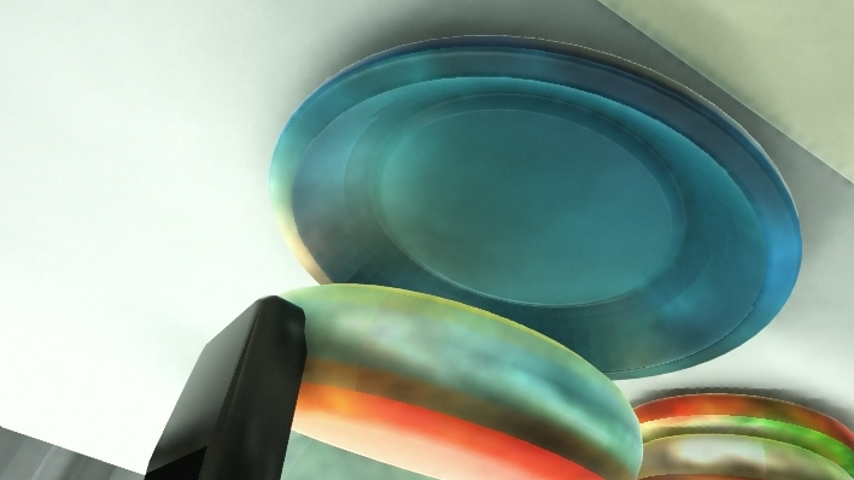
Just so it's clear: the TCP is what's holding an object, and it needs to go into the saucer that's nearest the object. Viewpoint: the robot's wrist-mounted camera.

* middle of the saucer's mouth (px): [510, 271]
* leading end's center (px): [448, 360]
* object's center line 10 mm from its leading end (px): [434, 410]
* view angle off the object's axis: 73.4 degrees
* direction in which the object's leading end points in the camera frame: [0.27, -0.87, 0.41]
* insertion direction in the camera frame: [0.24, -0.81, 0.54]
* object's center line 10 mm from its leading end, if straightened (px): [436, 408]
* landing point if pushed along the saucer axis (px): [467, 282]
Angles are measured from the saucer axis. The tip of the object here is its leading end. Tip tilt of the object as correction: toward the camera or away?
As correction, the tip should be tilted 8.2° away from the camera.
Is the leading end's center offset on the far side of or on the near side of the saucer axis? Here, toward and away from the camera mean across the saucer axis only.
far side
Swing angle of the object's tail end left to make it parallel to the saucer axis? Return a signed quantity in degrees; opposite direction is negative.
-1.5
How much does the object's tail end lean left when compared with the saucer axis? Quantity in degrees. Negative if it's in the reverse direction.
1.5
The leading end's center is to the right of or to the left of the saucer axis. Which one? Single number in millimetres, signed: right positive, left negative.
-8
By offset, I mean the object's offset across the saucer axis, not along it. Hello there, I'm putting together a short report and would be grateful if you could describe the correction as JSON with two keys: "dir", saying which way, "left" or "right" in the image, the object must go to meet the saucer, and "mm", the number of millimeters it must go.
{"dir": "right", "mm": 8}
